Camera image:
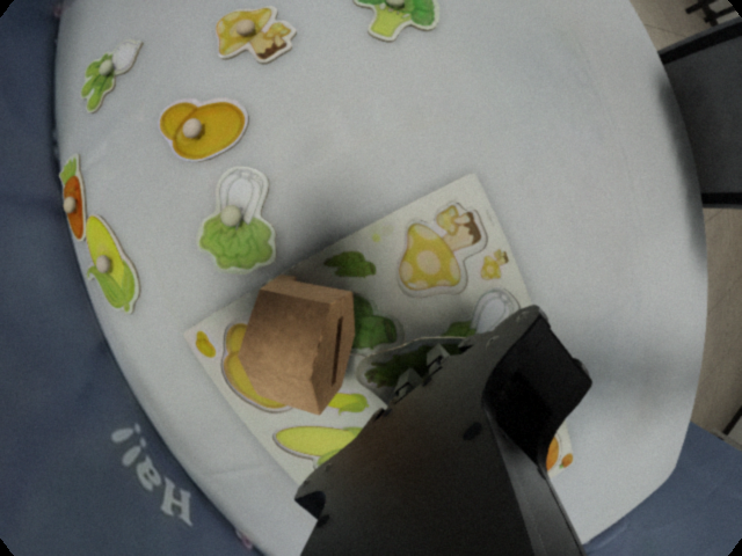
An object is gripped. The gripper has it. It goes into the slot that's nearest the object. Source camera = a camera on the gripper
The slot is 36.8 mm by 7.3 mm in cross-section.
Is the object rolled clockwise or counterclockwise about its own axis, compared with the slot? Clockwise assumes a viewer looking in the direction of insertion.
Clockwise

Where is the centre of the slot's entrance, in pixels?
(336, 352)

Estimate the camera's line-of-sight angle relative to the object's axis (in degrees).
78°

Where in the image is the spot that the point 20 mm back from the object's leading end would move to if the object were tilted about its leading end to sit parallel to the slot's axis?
(396, 379)

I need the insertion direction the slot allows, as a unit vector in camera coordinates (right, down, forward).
[-0.96, -0.16, 0.21]

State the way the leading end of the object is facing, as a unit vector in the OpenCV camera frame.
[-0.97, -0.14, 0.21]

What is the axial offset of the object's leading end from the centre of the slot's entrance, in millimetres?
12 mm

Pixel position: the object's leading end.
(356, 370)

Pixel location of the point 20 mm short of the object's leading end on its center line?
(396, 378)

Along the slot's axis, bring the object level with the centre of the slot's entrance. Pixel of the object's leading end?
(333, 364)

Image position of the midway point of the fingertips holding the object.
(431, 373)

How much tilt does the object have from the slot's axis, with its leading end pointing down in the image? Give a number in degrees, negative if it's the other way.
1

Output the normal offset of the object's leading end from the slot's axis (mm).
6 mm
